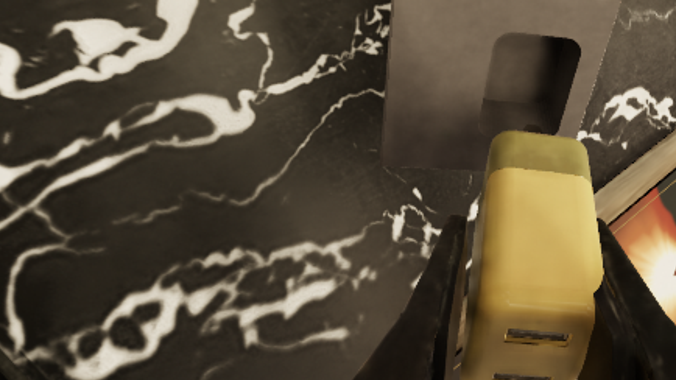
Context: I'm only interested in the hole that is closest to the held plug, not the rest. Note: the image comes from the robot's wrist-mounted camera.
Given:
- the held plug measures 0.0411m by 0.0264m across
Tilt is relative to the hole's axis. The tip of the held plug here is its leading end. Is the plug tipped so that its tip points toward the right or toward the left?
Its tip points toward the right.
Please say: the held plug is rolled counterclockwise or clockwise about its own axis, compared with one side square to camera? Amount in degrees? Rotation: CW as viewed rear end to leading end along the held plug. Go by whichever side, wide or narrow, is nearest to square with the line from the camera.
Clockwise, 11°
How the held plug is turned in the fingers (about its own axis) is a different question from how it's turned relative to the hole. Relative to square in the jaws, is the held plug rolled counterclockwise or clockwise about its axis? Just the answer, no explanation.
Clockwise
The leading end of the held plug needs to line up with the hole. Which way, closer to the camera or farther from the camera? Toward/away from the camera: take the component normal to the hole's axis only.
Closer
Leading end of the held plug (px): (528, 140)
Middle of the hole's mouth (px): (528, 90)
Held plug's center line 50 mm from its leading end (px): (529, 302)
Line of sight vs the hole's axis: 39°
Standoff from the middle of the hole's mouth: 8.4 mm
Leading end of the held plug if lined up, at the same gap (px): (531, 108)
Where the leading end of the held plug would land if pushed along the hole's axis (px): (526, 122)
